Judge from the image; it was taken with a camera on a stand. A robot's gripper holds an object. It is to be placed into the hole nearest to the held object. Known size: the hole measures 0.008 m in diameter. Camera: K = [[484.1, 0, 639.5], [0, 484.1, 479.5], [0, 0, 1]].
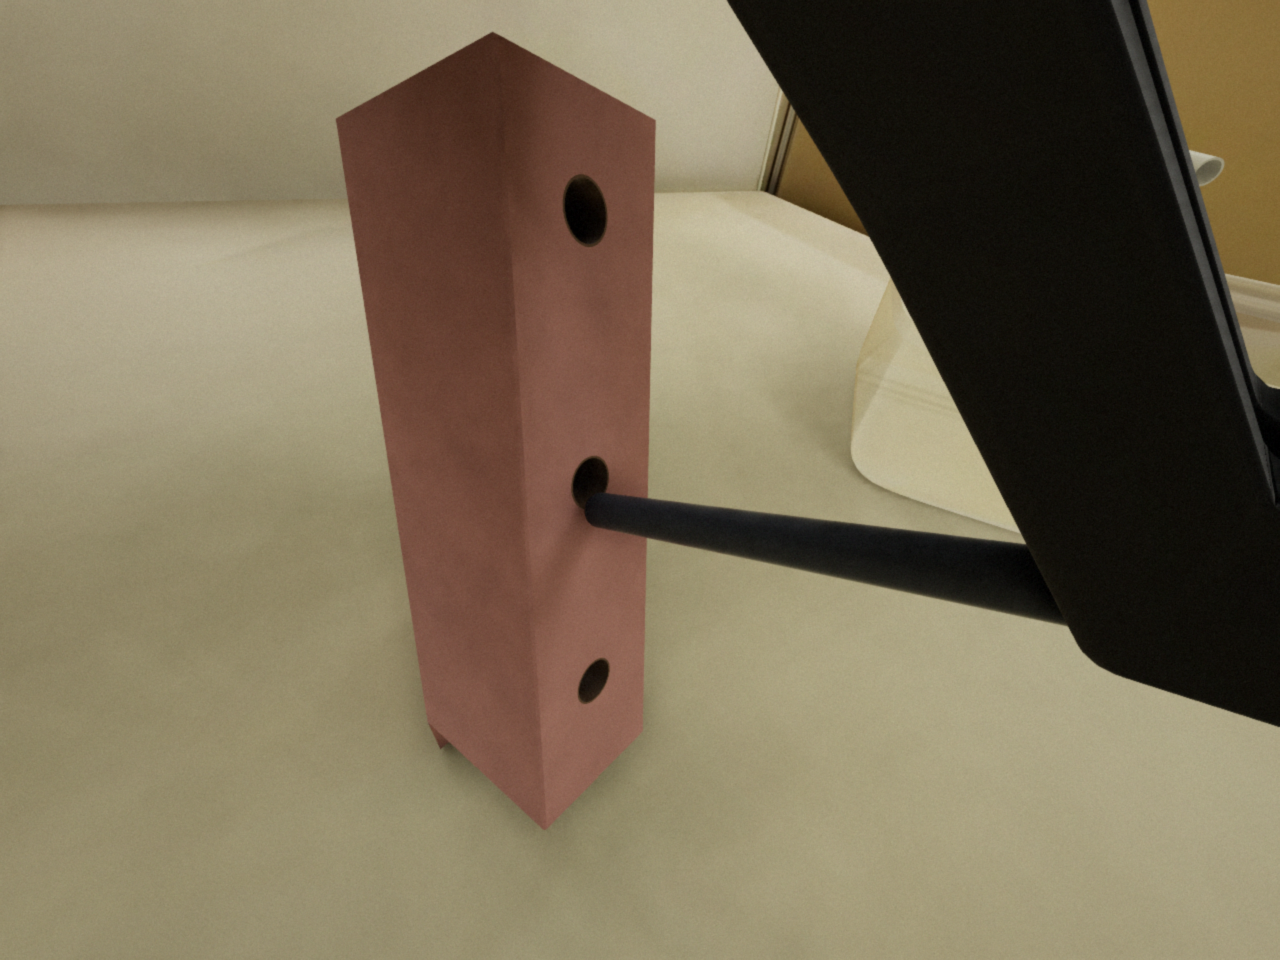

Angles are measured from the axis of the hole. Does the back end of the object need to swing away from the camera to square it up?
Yes
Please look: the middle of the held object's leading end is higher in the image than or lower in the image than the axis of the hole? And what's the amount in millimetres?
Lower, 3.8 mm
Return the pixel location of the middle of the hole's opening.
(590,482)
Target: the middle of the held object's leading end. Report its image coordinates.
(597,509)
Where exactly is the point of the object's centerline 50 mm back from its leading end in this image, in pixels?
(963,570)
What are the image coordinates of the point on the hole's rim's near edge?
(574,476)
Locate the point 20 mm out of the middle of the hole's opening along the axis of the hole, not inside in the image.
(696,512)
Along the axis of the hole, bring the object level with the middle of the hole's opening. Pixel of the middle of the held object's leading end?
(587,506)
